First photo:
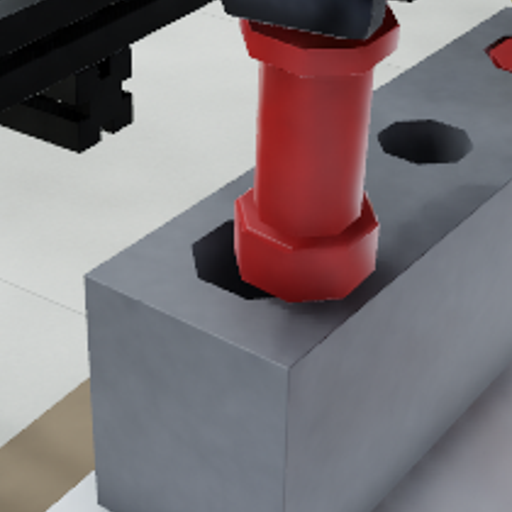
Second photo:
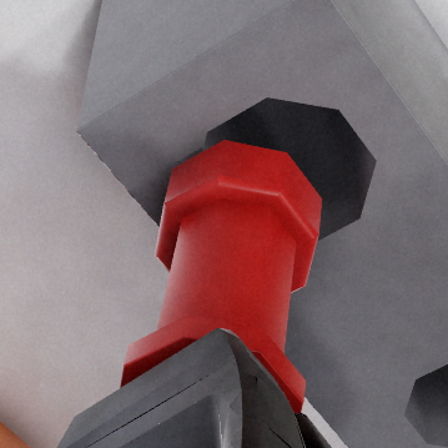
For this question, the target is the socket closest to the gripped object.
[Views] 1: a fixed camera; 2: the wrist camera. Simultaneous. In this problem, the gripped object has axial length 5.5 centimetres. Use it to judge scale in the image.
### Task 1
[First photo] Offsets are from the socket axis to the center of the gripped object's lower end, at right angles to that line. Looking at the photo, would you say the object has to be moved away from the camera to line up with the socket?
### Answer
Yes
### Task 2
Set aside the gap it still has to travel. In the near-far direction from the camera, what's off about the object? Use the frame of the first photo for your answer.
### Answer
It's too near the camera.
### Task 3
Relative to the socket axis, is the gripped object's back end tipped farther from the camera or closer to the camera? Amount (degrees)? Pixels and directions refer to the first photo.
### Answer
closer, 5°
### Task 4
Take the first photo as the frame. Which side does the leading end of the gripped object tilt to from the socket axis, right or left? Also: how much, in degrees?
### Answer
left, 1°
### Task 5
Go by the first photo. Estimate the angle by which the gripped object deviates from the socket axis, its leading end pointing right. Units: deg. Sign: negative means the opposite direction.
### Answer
-1
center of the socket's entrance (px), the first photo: (267, 256)
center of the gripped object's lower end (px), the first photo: (303, 263)
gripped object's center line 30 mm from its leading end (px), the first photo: (315, 81)
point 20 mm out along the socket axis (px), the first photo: (270, 134)
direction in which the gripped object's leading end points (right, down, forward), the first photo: [-0.05, 0.82, 0.57]
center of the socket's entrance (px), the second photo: (284, 176)
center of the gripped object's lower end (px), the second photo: (242, 205)
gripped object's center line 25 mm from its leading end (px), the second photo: (222, 325)
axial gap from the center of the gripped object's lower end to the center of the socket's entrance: 1.3 mm
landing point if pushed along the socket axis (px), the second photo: (242, 199)
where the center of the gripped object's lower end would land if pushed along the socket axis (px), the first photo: (302, 271)
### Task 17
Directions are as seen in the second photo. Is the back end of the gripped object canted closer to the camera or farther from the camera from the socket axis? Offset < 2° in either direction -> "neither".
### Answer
neither
